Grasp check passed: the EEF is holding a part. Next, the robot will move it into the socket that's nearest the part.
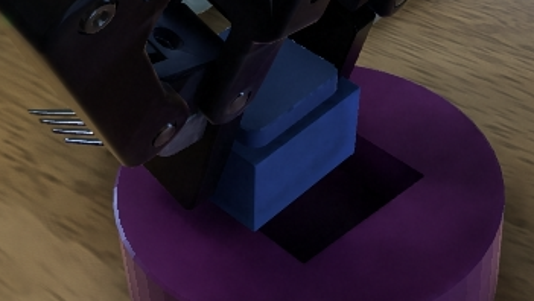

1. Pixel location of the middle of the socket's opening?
(305, 176)
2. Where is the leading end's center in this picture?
(250, 153)
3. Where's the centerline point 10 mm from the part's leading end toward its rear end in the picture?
(251, 120)
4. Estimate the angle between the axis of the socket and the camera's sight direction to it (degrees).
47°
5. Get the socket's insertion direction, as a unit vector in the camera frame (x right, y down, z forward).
[0.09, 0.82, 0.57]
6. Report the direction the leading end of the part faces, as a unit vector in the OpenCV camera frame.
[0.02, 0.78, 0.63]
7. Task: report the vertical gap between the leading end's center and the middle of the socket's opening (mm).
4.4 mm
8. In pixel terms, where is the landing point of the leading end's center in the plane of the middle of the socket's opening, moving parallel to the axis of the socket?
(251, 168)
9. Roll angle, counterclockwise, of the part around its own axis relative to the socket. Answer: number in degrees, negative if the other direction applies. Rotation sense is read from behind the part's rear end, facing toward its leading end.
5
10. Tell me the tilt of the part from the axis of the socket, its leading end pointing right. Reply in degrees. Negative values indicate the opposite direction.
-4
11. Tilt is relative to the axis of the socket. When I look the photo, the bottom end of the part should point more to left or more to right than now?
right
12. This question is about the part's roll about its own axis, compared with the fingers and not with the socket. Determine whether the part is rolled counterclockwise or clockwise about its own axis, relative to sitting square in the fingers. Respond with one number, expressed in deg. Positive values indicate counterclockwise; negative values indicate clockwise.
2
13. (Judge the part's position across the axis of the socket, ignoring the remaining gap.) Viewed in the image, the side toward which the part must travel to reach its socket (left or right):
Right
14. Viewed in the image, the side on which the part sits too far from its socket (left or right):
Left
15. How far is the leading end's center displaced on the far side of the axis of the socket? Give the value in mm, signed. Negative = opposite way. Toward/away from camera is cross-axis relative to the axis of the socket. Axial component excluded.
3.7
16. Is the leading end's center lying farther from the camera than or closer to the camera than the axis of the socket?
farther
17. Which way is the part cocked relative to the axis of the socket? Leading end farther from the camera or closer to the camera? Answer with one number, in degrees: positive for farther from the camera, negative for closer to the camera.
4
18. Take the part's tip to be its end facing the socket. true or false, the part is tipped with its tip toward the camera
false
